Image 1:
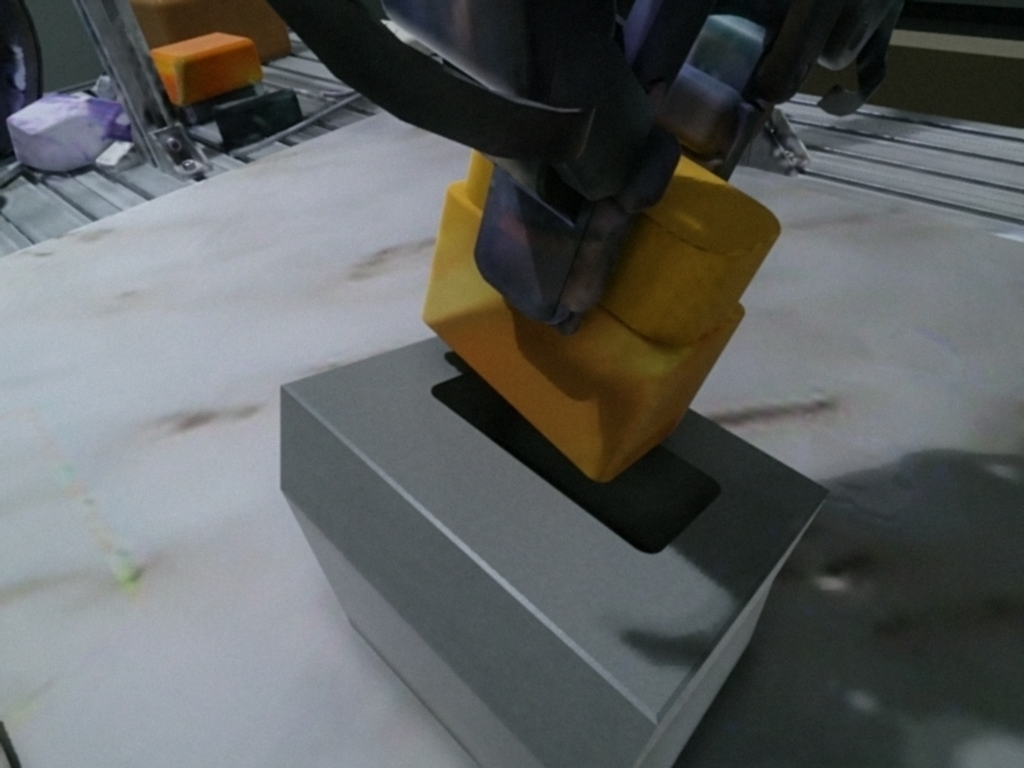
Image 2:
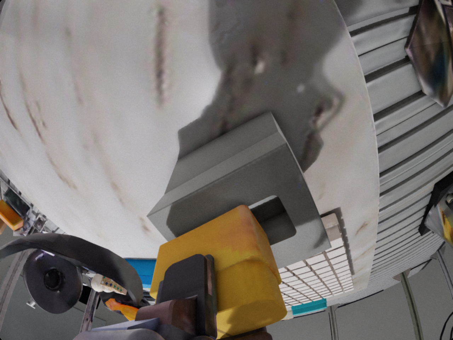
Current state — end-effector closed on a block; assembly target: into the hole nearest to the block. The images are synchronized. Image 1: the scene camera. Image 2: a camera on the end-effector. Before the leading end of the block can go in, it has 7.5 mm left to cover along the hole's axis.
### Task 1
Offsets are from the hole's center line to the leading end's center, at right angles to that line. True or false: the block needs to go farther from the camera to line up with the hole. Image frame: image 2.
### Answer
False
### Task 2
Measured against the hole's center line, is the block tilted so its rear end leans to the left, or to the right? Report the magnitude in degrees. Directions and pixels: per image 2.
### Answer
12 degrees right
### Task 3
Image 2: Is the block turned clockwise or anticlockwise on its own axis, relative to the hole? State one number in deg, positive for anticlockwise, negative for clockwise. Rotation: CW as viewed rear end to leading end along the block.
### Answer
-1
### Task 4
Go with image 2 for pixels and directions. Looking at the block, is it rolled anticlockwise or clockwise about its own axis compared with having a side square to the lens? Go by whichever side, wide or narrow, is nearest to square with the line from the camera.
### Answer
anticlockwise
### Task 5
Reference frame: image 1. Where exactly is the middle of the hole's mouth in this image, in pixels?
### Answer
x=571, y=436
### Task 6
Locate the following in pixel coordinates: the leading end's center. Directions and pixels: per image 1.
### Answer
x=545, y=369
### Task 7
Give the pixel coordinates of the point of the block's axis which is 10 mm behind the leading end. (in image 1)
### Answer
x=556, y=340
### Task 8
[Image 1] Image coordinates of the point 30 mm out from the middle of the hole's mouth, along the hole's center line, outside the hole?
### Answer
x=606, y=326
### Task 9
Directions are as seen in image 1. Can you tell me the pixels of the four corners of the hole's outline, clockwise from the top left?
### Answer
x=423, y=389, x=516, y=353, x=727, y=487, x=651, y=560
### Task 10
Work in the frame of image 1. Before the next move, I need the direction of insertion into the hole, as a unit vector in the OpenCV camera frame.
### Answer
[-0.20, 0.82, 0.53]
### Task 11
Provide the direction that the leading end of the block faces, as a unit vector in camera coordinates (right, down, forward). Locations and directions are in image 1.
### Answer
[-0.23, 0.69, 0.69]
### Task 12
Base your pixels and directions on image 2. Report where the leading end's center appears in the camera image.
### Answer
x=211, y=243
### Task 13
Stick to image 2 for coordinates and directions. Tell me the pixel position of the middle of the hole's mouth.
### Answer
x=240, y=235
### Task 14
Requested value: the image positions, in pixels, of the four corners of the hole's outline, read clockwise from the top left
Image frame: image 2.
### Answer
x=185, y=233, x=276, y=193, x=298, y=234, x=213, y=264
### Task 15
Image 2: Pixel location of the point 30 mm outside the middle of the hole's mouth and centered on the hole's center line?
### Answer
x=236, y=271
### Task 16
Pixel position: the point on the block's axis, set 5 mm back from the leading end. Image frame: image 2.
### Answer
x=212, y=249
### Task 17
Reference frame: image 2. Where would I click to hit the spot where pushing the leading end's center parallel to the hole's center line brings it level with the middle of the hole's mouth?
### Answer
x=214, y=236
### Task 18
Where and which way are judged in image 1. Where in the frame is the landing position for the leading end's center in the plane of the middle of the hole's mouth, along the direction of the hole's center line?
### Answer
x=538, y=394
